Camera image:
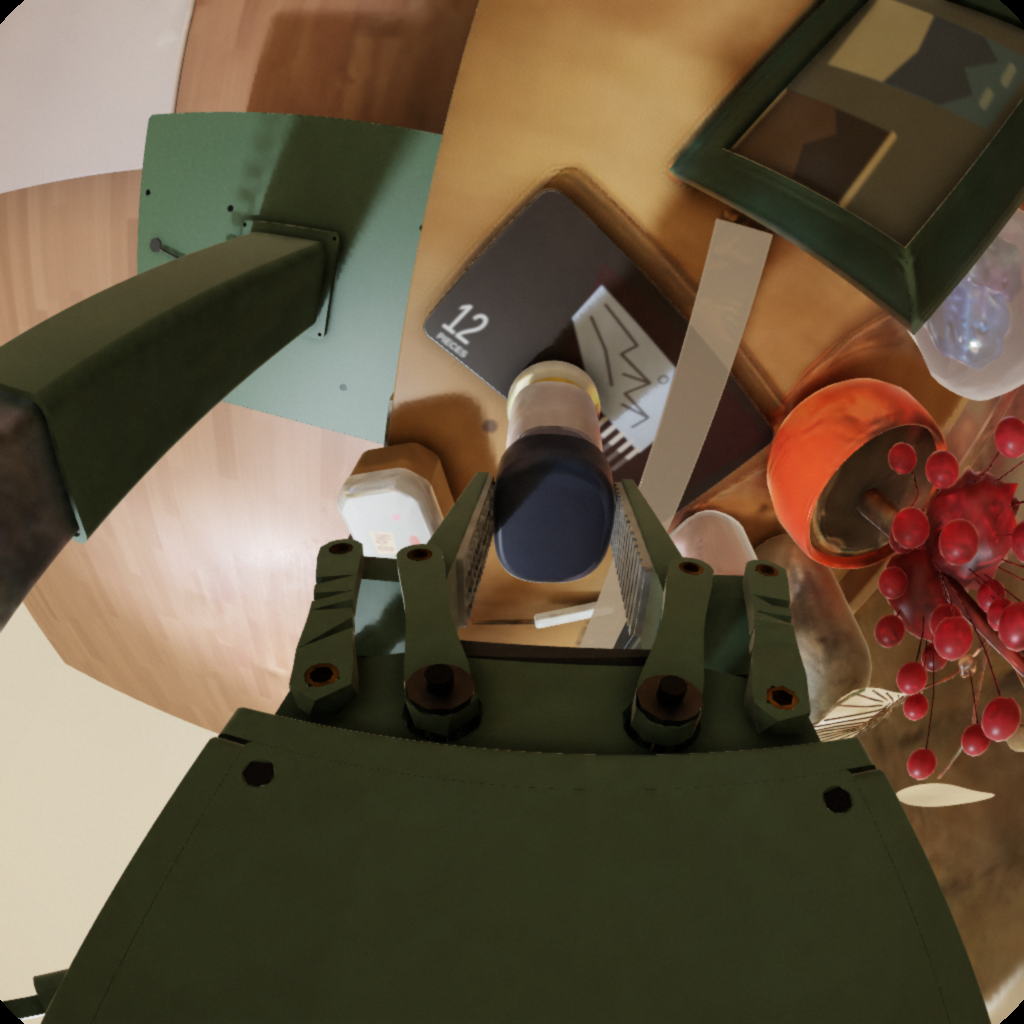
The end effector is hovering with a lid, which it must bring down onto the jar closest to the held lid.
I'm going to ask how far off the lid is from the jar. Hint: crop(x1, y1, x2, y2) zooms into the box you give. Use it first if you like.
crop(460, 340, 750, 630)
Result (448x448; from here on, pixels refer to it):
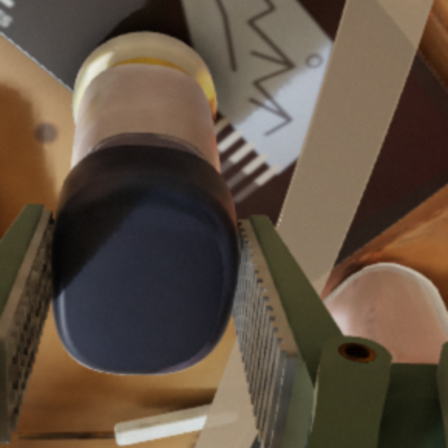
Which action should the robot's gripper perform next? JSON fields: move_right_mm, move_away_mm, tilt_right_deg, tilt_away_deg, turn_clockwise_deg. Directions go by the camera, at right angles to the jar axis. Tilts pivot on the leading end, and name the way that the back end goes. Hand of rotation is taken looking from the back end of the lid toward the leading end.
{"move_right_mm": 0.2, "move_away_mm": 4.2, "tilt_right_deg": 0, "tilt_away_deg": 0, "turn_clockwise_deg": 0}
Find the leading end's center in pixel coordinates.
[144, 249]
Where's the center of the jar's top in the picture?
[145, 218]
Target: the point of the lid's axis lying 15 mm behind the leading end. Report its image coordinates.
[144, 288]
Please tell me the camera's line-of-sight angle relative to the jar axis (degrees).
35 degrees
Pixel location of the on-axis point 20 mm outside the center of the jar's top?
[145, 263]
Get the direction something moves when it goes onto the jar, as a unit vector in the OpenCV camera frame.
[0.06, -0.62, 0.78]
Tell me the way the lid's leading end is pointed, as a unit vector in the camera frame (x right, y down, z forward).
[0.07, -0.63, 0.77]
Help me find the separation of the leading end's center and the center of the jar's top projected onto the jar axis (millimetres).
19.8 mm
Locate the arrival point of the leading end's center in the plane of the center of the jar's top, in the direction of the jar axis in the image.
[144, 205]
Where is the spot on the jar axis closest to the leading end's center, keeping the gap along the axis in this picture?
[145, 262]
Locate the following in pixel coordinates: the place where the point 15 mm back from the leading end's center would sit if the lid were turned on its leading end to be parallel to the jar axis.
[145, 287]
